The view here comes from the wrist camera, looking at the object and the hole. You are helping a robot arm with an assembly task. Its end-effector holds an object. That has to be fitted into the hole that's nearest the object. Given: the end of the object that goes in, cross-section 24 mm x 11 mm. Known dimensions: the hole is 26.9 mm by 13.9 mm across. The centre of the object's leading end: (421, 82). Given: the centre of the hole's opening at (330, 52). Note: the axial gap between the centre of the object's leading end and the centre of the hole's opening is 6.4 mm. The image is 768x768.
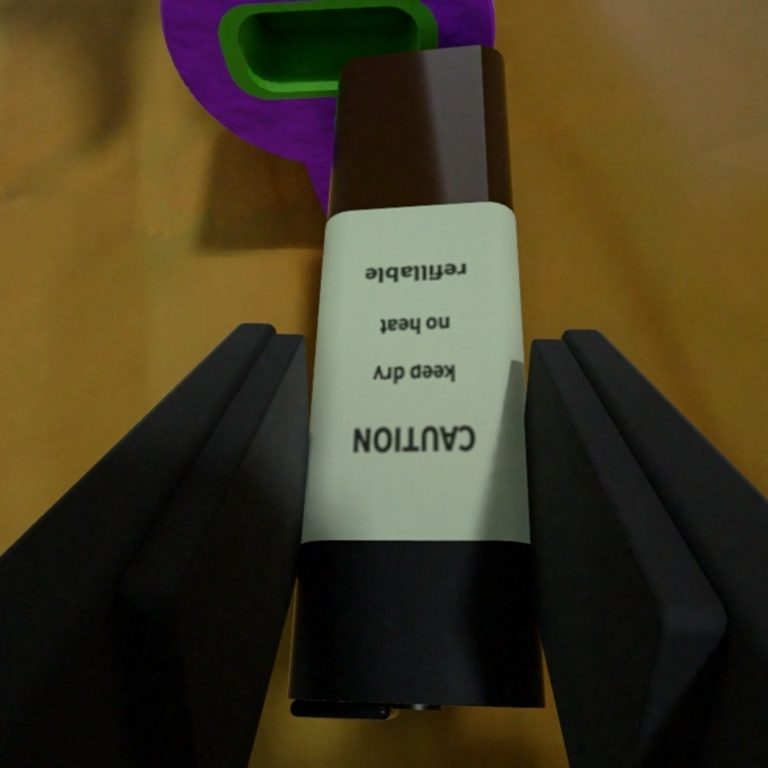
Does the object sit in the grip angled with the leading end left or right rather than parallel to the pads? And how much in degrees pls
1 degree left

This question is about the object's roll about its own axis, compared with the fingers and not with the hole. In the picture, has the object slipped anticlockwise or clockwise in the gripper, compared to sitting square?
anticlockwise

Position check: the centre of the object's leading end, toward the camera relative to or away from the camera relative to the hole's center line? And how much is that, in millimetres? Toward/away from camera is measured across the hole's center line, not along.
0.5 mm toward

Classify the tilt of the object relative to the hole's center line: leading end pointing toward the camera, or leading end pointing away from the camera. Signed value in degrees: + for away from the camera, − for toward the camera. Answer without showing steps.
-1

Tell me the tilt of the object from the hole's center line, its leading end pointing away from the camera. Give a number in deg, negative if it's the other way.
-1

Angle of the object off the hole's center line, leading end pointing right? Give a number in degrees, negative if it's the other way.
1

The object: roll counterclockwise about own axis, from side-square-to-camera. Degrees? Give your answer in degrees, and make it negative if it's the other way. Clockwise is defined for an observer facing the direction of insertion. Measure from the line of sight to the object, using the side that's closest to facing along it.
6

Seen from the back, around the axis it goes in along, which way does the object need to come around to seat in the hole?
Clockwise

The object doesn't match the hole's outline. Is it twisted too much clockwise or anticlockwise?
anticlockwise
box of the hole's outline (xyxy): [237, 6, 419, 92]
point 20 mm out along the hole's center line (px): (324, 153)
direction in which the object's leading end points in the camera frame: [0.03, -0.91, 0.41]
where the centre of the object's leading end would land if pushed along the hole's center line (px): (421, 51)
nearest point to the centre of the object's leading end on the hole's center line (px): (328, 82)
